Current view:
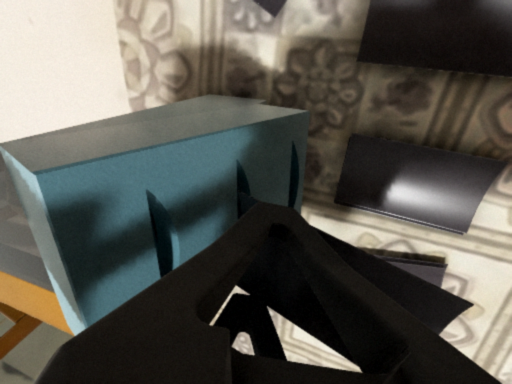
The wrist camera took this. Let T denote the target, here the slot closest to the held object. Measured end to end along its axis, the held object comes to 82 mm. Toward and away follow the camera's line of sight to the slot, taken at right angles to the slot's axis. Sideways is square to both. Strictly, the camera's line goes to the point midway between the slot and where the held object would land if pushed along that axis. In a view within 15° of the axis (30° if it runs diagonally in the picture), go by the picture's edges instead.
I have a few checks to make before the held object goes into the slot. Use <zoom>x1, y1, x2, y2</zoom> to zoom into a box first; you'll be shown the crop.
<zoom>100, 70, 360, 330</zoom>
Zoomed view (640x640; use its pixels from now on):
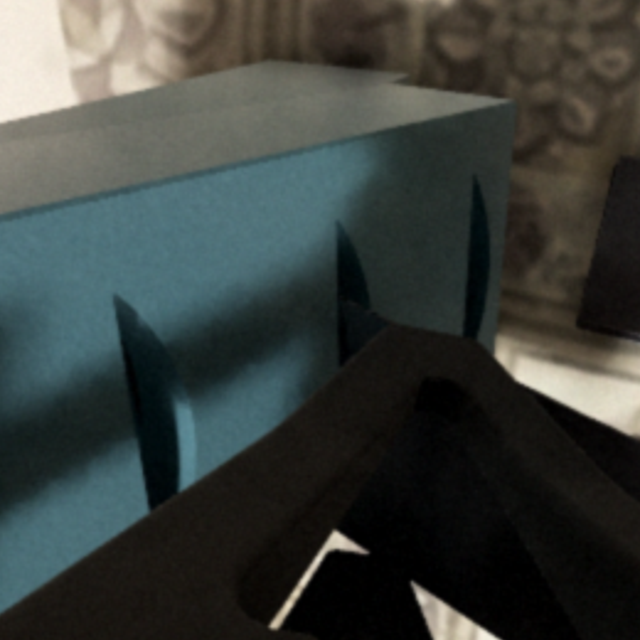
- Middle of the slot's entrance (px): (355, 344)
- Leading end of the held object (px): (336, 408)
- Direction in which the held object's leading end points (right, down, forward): [-0.82, -0.39, 0.42]
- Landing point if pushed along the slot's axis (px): (314, 397)

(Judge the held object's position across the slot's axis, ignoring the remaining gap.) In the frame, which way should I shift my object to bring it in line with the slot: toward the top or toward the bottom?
top

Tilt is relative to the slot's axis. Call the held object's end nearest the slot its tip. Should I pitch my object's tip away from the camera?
Yes.

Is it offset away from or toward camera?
Toward

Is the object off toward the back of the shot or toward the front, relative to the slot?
Toward the front

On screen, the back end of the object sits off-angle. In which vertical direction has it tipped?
Down

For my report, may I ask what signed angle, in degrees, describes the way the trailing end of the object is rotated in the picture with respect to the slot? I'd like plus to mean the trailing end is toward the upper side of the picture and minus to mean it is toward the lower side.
-2°
